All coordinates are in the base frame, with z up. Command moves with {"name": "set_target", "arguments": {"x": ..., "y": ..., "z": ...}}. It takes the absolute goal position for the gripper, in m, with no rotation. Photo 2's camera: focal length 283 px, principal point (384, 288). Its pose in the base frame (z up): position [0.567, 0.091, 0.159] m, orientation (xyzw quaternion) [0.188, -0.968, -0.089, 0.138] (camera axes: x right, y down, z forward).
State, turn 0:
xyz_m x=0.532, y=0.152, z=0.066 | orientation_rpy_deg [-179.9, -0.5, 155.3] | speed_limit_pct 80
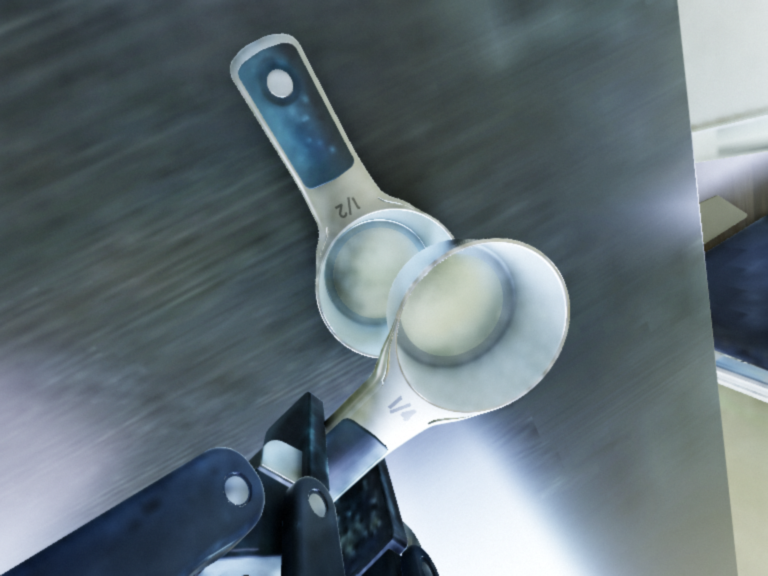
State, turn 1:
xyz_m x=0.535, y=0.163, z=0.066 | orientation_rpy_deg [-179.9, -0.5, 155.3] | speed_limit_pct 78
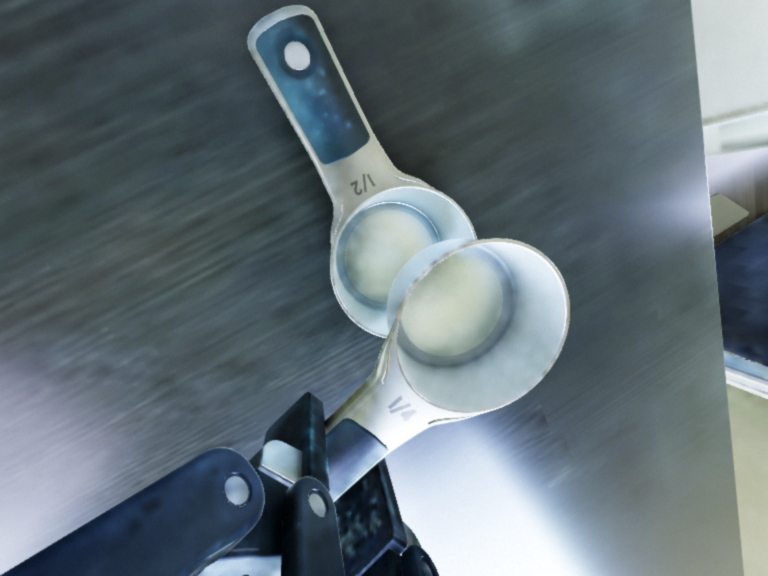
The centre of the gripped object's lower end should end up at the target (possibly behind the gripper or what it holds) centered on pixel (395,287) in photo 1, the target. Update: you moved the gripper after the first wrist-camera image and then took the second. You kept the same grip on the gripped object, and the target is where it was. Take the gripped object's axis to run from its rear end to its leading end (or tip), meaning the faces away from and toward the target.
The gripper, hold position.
{"name": "set_target", "arguments": {"x": 0.535, "y": 0.163, "z": 0.066}}
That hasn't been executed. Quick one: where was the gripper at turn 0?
x=0.532, y=0.152, z=0.066
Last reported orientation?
[-179.9, -0.5, 155.3]
